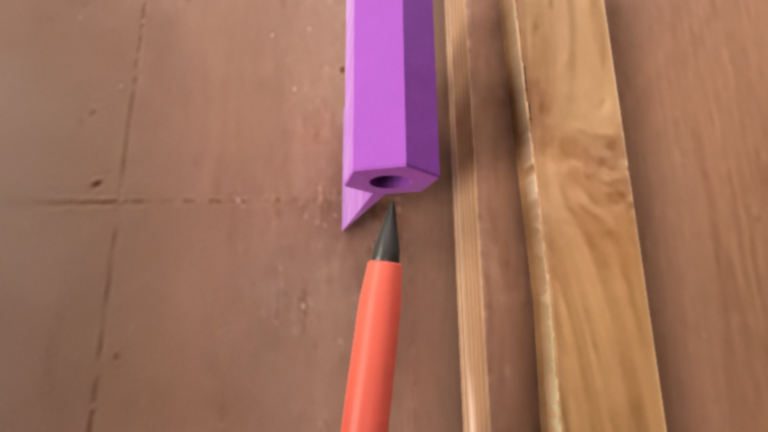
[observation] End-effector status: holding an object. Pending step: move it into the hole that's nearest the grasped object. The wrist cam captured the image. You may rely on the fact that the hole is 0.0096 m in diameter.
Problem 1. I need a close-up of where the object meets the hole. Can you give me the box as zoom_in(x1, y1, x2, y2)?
zoom_in(270, 110, 520, 360)
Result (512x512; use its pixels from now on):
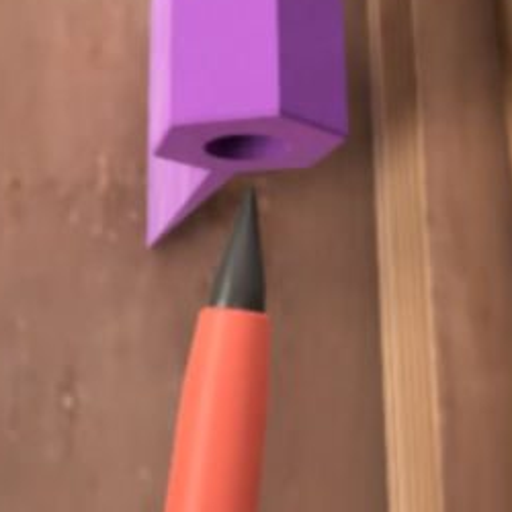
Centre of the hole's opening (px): x=246, y=147
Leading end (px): x=251, y=186
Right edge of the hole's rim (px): x=290, y=147
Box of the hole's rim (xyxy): [202, 134, 290, 160]
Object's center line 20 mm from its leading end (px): x=228, y=375
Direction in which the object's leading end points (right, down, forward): [0.12, -0.97, 0.22]
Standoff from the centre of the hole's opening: 5.0 mm
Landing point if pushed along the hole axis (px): x=250, y=141
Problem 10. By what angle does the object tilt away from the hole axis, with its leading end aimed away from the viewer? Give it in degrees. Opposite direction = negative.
1
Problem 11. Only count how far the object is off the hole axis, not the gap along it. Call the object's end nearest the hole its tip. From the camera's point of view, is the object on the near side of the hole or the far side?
The near side.
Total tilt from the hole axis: 7°
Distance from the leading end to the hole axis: 2.5 mm
